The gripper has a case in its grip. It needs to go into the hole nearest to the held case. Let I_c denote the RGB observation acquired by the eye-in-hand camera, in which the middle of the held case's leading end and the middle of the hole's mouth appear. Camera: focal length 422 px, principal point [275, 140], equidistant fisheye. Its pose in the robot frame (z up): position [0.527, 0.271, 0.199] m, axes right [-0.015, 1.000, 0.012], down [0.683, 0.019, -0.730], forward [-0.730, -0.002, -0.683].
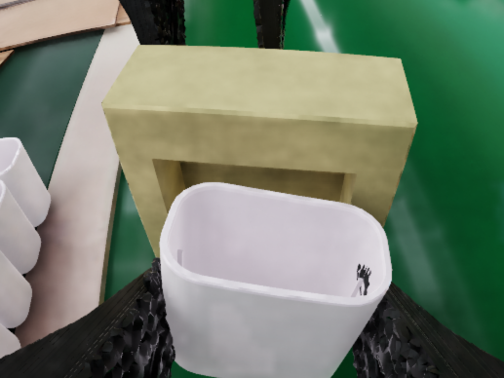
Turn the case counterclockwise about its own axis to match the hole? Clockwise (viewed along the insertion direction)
yes

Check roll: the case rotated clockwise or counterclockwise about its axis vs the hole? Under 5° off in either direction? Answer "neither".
clockwise

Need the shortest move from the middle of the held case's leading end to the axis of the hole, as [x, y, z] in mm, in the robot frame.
[-0.3, -4.8, 1.2]

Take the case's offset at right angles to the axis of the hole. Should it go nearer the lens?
Yes

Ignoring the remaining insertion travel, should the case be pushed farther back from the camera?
No.

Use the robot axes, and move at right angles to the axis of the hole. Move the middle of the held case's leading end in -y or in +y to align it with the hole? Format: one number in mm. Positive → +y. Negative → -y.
-5

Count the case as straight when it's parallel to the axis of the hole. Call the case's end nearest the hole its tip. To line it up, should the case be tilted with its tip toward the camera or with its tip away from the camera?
Tilt it 9° with its tip toward the camera.

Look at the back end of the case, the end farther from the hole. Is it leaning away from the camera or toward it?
Toward it

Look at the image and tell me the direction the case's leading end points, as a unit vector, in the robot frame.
[-0.99, 0.06, -0.15]

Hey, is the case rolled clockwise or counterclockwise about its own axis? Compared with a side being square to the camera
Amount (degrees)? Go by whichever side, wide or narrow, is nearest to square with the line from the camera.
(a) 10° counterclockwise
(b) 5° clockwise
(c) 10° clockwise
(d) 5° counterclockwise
b

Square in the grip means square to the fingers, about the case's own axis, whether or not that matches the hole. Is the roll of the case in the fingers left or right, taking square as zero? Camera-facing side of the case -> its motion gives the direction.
right

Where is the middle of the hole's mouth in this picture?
[254, 224]

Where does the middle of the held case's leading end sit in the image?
[269, 253]

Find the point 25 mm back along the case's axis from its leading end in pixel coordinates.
[260, 341]

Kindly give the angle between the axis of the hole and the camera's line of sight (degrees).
55°

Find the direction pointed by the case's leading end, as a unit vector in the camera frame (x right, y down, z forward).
[0.07, -0.56, 0.83]

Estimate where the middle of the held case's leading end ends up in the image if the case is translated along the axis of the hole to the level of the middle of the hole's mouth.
[272, 228]

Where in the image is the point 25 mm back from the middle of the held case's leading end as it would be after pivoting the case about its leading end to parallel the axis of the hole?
[259, 348]

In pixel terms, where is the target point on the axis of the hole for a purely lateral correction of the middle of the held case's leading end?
[250, 249]
